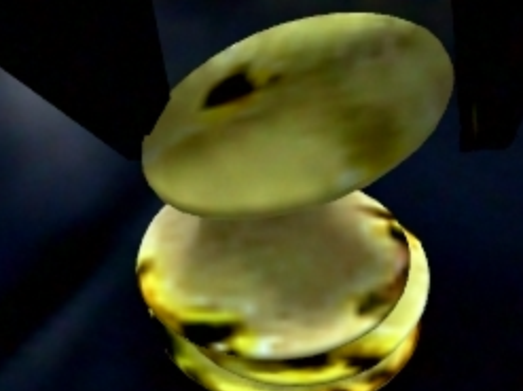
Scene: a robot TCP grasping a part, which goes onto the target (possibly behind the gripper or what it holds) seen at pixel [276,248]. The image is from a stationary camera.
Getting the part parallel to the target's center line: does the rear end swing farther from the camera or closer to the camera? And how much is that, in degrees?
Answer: closer, 3 degrees
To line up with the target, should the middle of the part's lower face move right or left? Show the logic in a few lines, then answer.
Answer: Bottom at (296, 125), target at (276, 248)
Gap along the axis ≈ 15.7 mm
Pushed straight on, it lands at (297, 243)
Its miss has a component of 21.0 px right
Scale that way ≈ 8.07 px/mm
Offset = 21.0 / 8.07 = 2.6 mm
Answer: left
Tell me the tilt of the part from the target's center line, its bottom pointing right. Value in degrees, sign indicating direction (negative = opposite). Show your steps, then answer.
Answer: Bottom at (296, 125)
10 mm back along its center line: (264, 24)
If it were straight, that would be at (296, 22)
The difference has a component of 31.5 px left
At about 10.93 px/mm, that's 31.5 / 10.93 = 2.9 mm
Its rear end leans asin(2.9 / 10) = 17° that way, so its bottom points right
Answer: 17
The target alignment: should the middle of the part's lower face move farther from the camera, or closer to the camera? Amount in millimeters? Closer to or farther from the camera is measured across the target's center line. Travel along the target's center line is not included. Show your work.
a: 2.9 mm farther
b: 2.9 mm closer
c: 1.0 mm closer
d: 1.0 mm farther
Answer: Bottom at (296, 125), target at (276, 248)
Gap along the axis ≈ 15.7 mm
Pushed straight on, it lands at (297, 243)
Its miss has a component of 5.3 px farther from the camera
Scale that way ≈ 5.53 px/mm
Offset = 5.3 / 5.53 = 1.0 mm
Answer: c
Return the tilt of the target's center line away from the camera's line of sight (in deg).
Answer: 49 degrees
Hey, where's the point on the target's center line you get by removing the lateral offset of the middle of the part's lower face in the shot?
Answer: (271, 130)
